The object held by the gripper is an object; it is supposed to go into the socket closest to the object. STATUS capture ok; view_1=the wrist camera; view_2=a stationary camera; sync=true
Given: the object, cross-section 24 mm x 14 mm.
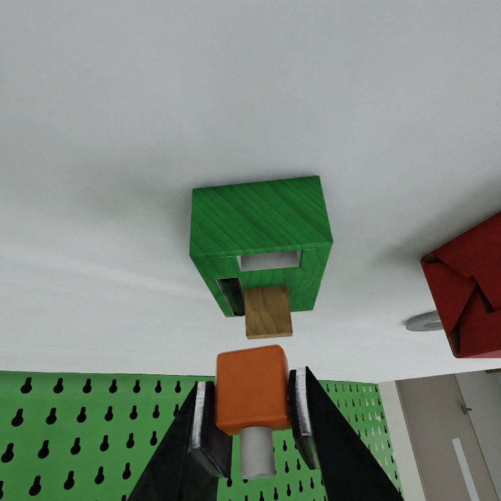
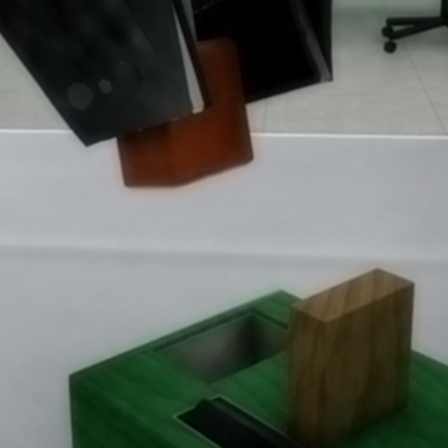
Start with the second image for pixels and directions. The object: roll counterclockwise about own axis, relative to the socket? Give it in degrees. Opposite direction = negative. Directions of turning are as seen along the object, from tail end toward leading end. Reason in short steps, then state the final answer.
Across its leading end, its midline runs from x=165, y=178 to x=218, y=177
Matched to the socket, that would run from x=169, y=177 to x=214, y=178
So it's rolled about 8° counterclockwise
So: 8
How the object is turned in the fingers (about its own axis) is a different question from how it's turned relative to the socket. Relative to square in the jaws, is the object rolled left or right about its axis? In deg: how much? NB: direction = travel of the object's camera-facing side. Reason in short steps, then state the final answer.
Across its leading end, its midline runs from x=165, y=178 to x=218, y=177
Square in the fingers, that would run from x=165, y=178 to x=217, y=177
So it's rolled about 1° right
So: Right, 1°
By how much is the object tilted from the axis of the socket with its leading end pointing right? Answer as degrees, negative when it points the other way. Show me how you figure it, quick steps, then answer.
Leading end at x=191, y=177
10 mm back along its center line: x=182, y=123
If it were straight, that would be at x=190, y=124
The difference has a component of 8.4 px left
At about 5.59 px/mm, that's 8.4 / 5.59 = 1.5 mm
Its tail end leans asin(1.5 / 10) = 9° that way, so its leading end points right
So: 9
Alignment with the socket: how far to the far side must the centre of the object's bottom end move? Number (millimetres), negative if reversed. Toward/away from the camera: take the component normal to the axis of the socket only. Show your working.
The second image: leading end at x=191, y=177, socket at x=232, y=343
The first image: leading end at x=252, y=354, socket at x=269, y=262
Let g be the gap along the axis, d the offset away from the second image's camera, and s the offset to the right in the second image
s ≈ -7.4 mm
In the second image it looks 29.2 mm out along the axis: 0.88 g + 0.48 d + 0.01 s = 29.2
In the first image it looks 32.5 mm out along the axis: 0.9 g - 0.33 d + 0.29 s = 32.5
Solving: g = 36.4 mm, d = -5.7 mm
So: 5.7
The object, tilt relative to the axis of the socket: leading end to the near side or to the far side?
Near side
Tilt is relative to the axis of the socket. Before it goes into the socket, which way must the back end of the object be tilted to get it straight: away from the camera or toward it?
The back end must be tilted 11° toward the camera.
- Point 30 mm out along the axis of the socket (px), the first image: x=276, y=334
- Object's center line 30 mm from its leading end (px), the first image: x=256, y=452
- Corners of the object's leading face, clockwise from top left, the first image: x=216, y=351, x=280, y=341, x=286, y=356, x=227, y=365
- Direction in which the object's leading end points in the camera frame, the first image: [-0.04, -0.74, 0.67]
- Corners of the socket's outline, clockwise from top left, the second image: x=153, y=349, x=251, y=308, x=310, y=337, x=209, y=383
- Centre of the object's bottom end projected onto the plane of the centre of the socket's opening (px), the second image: x=193, y=357
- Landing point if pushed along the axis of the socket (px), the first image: x=247, y=263
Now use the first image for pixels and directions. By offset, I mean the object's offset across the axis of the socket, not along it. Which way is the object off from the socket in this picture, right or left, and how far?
Left, 9.4 mm
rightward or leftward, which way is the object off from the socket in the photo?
leftward
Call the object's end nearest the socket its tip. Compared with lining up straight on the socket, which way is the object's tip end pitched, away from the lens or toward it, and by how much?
Away from the lens, 14°
